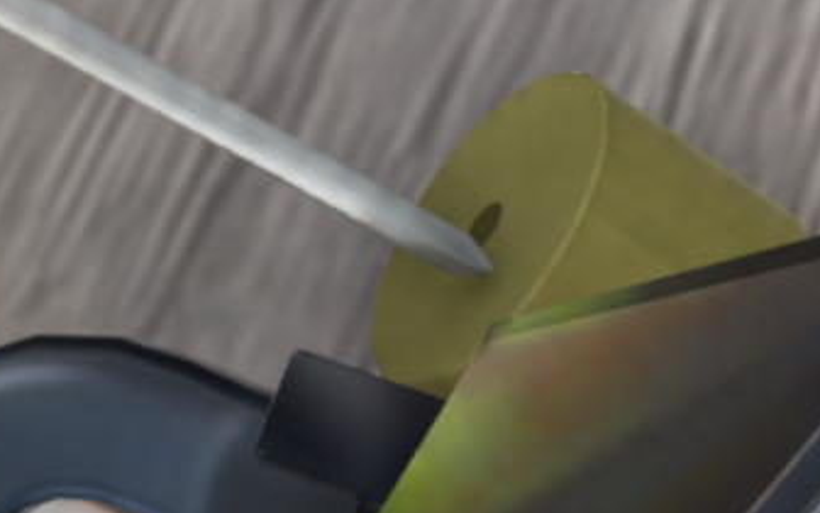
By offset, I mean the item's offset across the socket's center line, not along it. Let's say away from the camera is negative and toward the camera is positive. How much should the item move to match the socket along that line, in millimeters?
-9.9 mm
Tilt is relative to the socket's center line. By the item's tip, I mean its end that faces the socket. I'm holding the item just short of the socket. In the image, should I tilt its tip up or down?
Down
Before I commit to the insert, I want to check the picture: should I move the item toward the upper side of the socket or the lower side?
Move it toward the upper side in the picture.
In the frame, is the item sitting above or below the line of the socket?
Below
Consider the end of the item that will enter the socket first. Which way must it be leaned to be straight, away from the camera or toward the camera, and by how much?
Away from the camera, 7°
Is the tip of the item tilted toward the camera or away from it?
toward
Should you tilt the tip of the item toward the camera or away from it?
away
